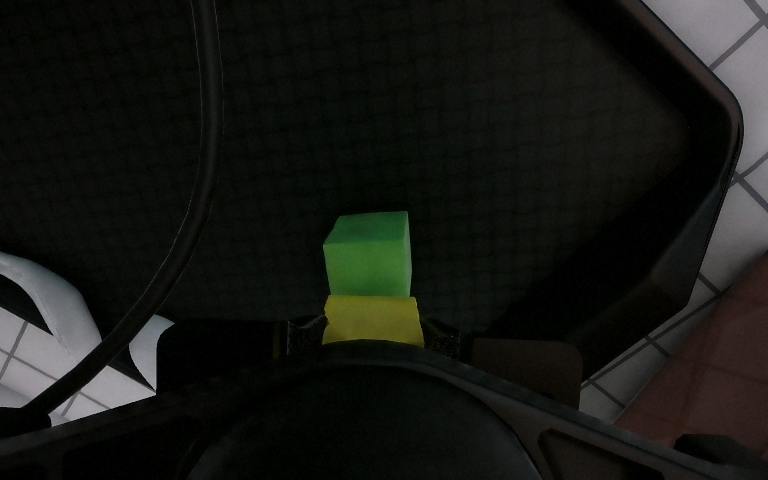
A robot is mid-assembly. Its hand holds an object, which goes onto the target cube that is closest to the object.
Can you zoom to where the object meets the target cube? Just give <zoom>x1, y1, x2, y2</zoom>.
<zoom>280, 170, 510, 400</zoom>
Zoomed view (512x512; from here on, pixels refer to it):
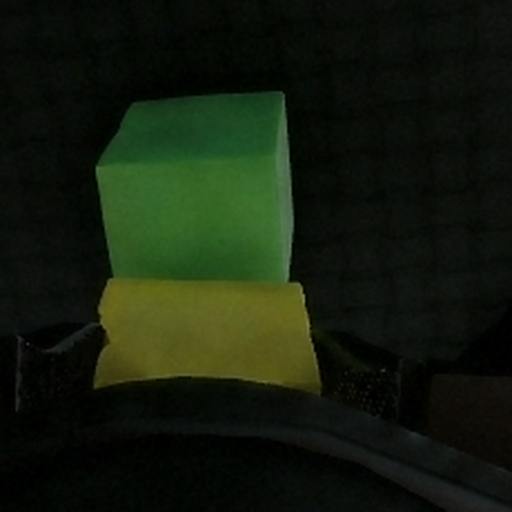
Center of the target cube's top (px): (192, 242)
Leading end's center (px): (203, 360)
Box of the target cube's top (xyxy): [91, 158, 287, 317]
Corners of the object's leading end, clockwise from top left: (108, 275), (302, 280), (292, 440), (108, 436)
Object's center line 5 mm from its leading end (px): (203, 374)
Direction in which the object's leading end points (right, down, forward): [-0.02, -0.28, 0.96]
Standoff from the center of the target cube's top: 15.5 mm
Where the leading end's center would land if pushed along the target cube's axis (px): (212, 311)
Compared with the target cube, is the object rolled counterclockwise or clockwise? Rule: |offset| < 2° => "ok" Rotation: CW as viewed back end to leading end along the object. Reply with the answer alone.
Clockwise
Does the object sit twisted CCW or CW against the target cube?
It sits twisted 7° CW.
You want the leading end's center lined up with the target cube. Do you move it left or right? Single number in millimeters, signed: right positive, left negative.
-6.8
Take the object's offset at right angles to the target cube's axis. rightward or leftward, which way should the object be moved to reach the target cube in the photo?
leftward
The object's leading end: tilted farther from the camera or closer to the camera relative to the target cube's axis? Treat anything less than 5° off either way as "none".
Farther
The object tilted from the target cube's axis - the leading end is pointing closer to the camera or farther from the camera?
Farther
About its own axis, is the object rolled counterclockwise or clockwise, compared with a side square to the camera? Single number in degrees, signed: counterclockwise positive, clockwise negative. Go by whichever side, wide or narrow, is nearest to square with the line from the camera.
0
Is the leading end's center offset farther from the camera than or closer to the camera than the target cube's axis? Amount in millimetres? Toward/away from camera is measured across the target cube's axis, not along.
15.0 mm farther
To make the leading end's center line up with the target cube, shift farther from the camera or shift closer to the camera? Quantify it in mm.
15.0 mm closer
